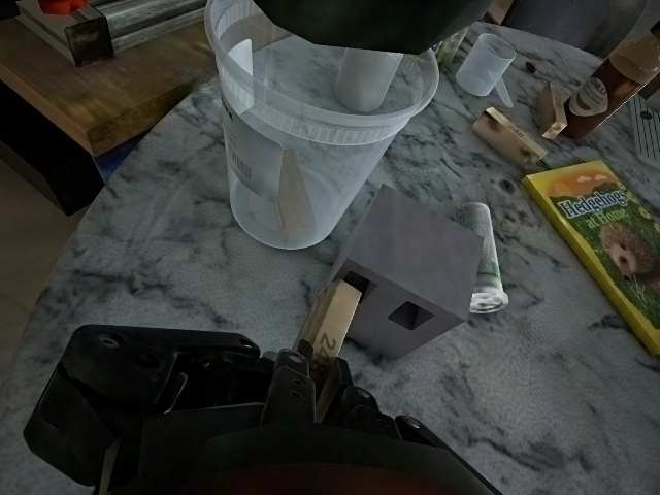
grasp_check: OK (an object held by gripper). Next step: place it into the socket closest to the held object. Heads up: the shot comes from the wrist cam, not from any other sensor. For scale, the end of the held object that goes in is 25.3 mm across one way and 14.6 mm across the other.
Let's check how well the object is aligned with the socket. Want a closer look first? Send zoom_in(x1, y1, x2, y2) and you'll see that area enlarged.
zoom_in(260, 250, 430, 420)
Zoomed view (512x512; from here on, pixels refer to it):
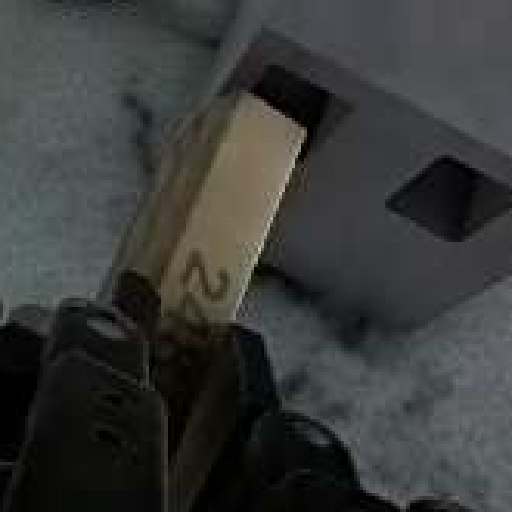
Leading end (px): (241, 121)
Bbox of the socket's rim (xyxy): [226, 61, 356, 164]
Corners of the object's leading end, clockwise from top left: (178, 114), (242, 85), (309, 129), (239, 153)
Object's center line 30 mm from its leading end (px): (172, 276)
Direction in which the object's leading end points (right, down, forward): [0.39, -0.79, 0.48]
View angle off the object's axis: 67°
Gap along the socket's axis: 5.3 mm
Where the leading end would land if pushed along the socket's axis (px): (252, 97)
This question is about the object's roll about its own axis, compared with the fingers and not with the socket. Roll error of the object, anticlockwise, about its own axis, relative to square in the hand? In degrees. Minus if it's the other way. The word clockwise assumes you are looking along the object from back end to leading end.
-14
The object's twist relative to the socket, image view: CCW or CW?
CW
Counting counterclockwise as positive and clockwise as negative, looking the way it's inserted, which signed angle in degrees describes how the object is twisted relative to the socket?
-15°
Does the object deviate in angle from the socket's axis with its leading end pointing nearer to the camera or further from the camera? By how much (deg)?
Nearer, 6°
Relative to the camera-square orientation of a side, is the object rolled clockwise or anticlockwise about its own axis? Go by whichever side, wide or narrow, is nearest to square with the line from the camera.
Clockwise
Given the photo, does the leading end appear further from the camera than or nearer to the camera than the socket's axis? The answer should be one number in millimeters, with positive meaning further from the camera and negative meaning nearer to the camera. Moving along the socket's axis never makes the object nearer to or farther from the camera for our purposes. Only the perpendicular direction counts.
-0.5
